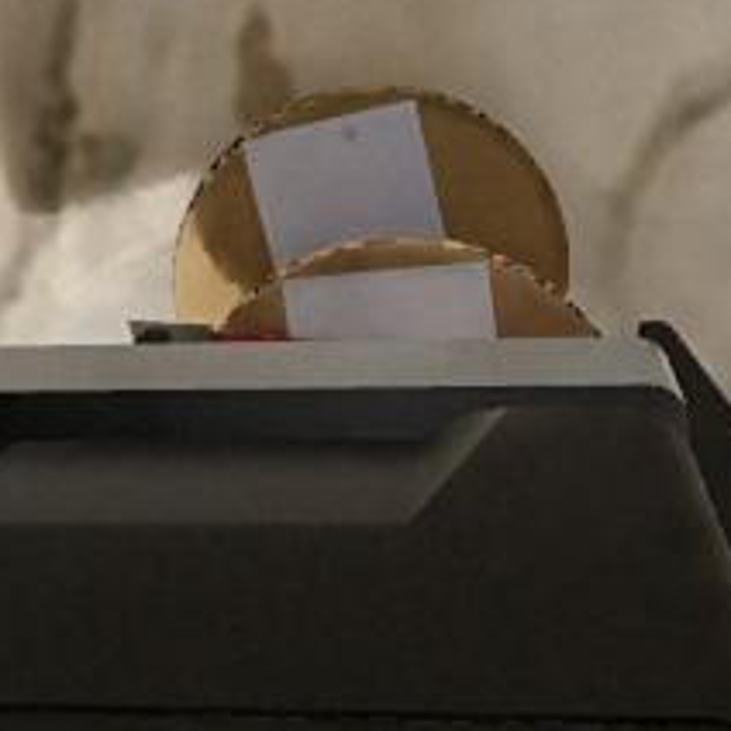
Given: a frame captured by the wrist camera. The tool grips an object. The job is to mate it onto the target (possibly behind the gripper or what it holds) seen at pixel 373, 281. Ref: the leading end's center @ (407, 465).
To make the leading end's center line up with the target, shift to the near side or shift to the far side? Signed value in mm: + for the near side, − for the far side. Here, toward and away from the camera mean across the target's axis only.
9.0

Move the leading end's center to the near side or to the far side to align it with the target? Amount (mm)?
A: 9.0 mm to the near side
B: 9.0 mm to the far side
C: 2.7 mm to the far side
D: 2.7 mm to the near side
A

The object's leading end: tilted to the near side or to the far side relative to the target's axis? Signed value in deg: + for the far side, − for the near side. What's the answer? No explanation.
13

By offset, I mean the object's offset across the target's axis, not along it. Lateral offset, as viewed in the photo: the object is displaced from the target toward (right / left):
Left

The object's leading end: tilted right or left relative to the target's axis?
Right

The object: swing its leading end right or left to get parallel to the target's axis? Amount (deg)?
8° left

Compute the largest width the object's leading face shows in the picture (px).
473

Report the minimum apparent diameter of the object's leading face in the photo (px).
444

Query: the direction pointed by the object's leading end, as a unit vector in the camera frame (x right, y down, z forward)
[0.13, -0.12, 0.98]

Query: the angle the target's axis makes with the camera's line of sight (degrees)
25

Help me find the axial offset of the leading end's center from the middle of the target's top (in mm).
32.0

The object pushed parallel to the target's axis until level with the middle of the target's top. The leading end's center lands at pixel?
(367, 345)
